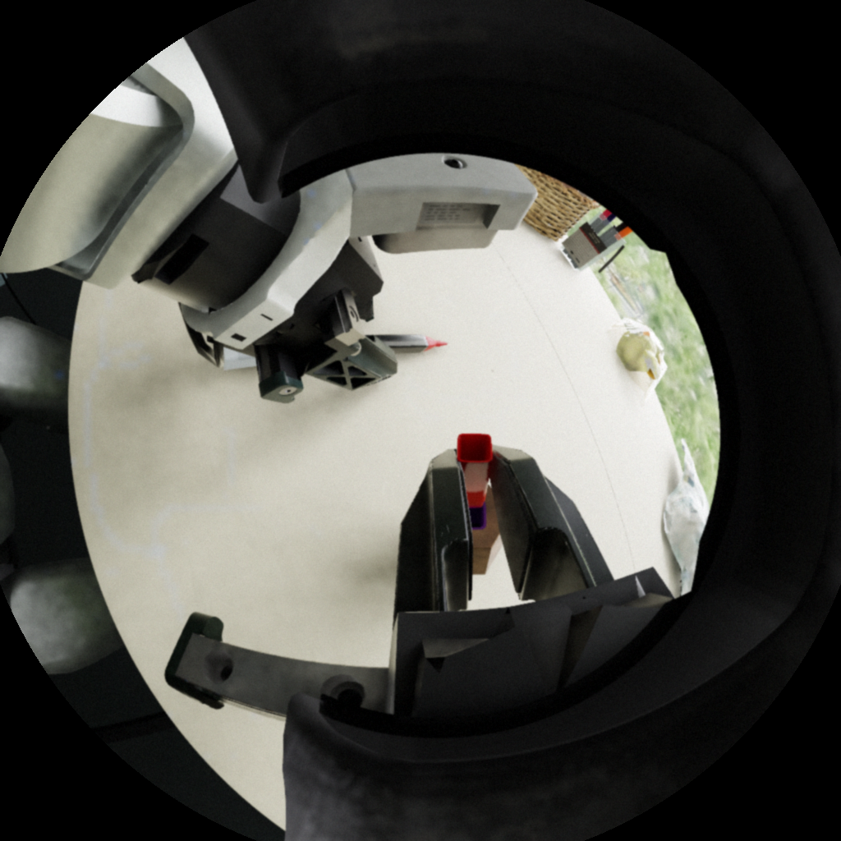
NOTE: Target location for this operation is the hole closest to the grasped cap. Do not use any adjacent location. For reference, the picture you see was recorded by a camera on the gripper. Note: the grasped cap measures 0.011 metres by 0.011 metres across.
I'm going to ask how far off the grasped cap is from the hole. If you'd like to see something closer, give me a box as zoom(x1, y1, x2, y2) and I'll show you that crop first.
zoom(380, 400, 540, 560)
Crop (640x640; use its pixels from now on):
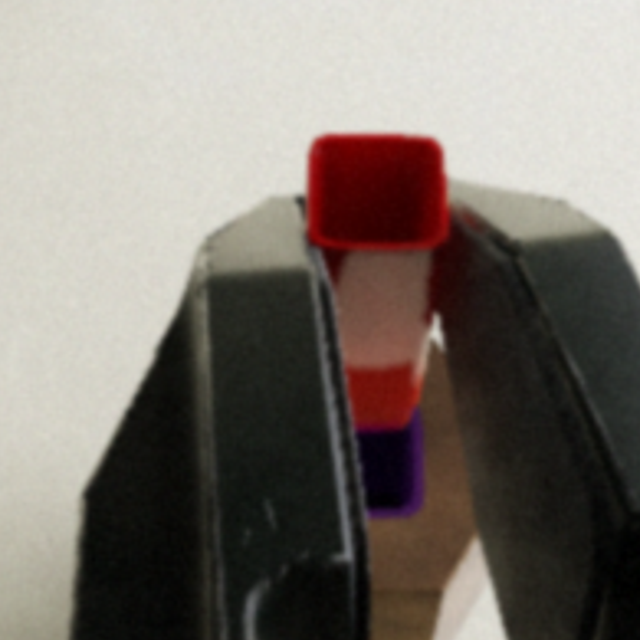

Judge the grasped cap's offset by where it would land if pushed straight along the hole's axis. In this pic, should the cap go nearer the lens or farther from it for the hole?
Nearer

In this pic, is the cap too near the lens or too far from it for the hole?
Too far

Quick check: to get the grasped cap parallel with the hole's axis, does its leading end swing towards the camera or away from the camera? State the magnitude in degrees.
towards, 6°

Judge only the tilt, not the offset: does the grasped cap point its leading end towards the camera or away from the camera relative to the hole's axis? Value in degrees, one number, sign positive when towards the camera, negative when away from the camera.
-6

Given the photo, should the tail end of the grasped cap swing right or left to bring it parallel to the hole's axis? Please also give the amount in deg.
left, 1°

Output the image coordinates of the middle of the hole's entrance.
[355, 457]

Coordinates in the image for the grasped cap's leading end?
[360, 388]

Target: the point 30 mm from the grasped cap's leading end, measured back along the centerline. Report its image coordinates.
[374, 225]

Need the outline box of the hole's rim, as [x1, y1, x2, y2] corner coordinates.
[295, 407, 415, 509]

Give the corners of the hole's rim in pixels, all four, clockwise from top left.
[298, 407], [412, 407], [415, 509], [295, 509]

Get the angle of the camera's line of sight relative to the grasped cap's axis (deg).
26°

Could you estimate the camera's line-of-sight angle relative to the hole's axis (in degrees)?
28°

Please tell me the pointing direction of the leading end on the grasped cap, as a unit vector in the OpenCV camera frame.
[0.10, 0.64, 0.76]

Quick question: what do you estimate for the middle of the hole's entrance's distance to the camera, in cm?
13.4 cm

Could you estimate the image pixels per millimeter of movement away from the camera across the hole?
8.2

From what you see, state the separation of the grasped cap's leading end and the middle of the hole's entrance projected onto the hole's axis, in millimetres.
11 mm

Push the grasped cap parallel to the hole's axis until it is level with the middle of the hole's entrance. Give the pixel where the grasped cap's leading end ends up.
[357, 443]
